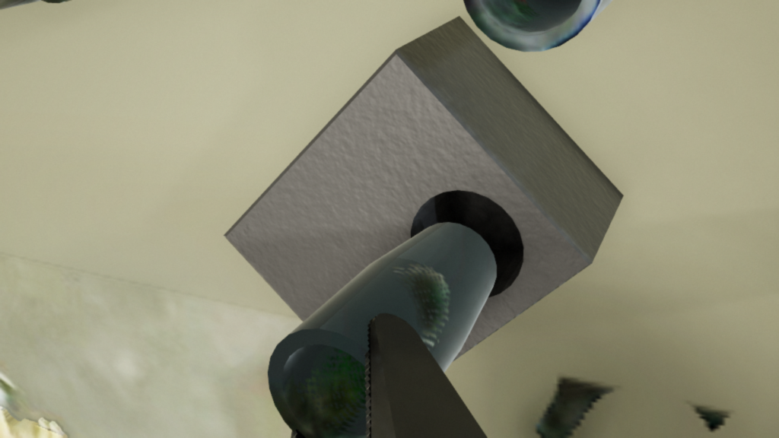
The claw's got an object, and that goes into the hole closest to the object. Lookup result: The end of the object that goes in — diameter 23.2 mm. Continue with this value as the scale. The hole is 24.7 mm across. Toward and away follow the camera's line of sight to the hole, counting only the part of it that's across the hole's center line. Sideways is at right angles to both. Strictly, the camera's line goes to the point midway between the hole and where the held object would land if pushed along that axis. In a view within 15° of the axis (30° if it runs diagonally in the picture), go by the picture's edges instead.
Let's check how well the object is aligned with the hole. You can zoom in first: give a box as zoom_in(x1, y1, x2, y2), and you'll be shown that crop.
zoom_in(270, 58, 650, 438)
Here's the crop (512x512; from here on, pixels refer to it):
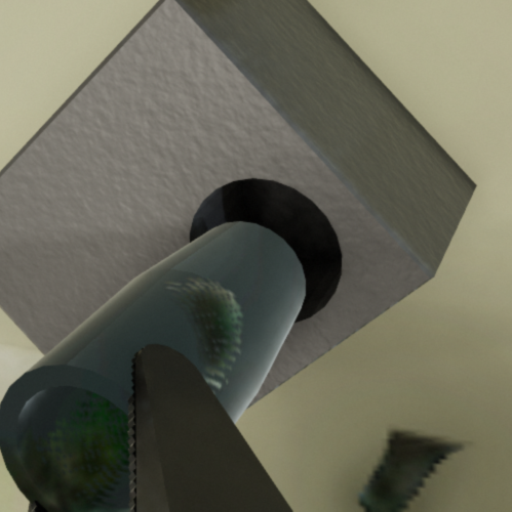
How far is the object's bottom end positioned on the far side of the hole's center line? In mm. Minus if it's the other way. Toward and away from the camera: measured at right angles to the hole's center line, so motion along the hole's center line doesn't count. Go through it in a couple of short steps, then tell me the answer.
Leading end at (247, 278), hole at (263, 253)
Gap along the axis ≈ 3.2 mm
Pushed straight in, it lands at (254, 269)
Its miss has a component of 18.3 px to the far side
Scale that way ≈ 5.47 px/mm
Offset = 18.3 / 5.47 = 3.3 mm
Answer: 3.3
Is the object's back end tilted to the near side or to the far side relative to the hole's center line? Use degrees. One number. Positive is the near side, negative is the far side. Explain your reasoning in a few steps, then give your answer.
If it were straight, the object would be seen about 33° from end-on
It's seen about 33° from end-on
Its back end leans 33 - 33 = 0°
Answer: 0
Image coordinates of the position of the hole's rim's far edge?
(222, 305)
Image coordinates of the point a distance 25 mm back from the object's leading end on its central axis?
(180, 351)
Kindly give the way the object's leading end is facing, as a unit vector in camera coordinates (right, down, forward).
[0.43, -0.35, 0.83]
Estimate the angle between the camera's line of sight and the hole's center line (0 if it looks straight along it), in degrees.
31
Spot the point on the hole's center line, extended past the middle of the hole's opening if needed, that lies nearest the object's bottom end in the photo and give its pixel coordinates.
(256, 261)
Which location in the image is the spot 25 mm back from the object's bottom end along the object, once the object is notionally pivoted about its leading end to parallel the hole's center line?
(185, 356)
